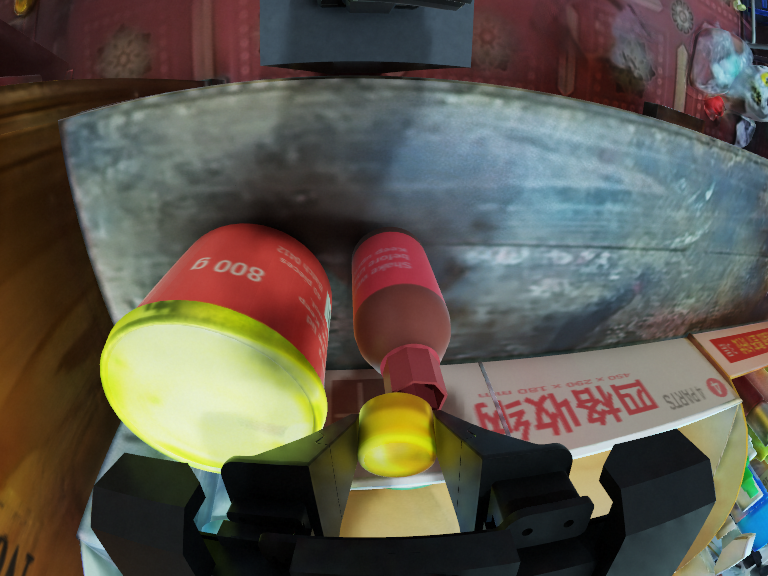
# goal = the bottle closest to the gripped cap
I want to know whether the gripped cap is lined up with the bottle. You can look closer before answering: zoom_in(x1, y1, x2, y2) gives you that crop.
zoom_in(330, 320, 510, 500)
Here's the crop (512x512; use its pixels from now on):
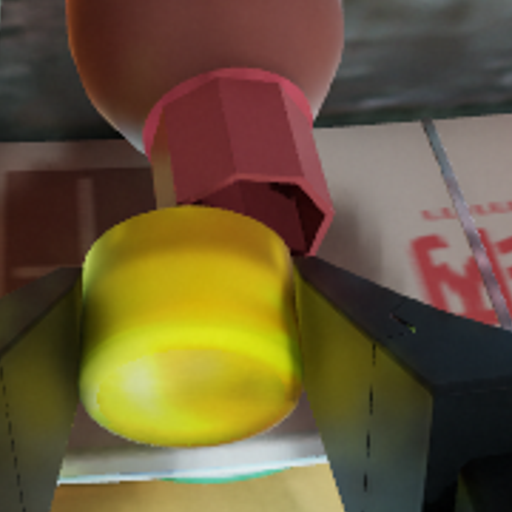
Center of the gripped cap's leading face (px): (188, 265)
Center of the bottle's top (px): (248, 231)
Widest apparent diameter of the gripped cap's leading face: 200 px
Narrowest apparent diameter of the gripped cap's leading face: 123 px
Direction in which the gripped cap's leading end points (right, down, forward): [0.00, -0.54, 0.84]
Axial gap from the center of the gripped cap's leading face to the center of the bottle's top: 2.2 mm
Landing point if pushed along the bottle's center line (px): (186, 255)

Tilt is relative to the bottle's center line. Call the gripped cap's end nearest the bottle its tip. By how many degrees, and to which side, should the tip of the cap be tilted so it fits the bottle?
5° to the left

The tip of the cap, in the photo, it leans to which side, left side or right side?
right

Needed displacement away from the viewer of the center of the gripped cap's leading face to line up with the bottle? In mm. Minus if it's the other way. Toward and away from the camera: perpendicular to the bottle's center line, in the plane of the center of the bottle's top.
-3.5
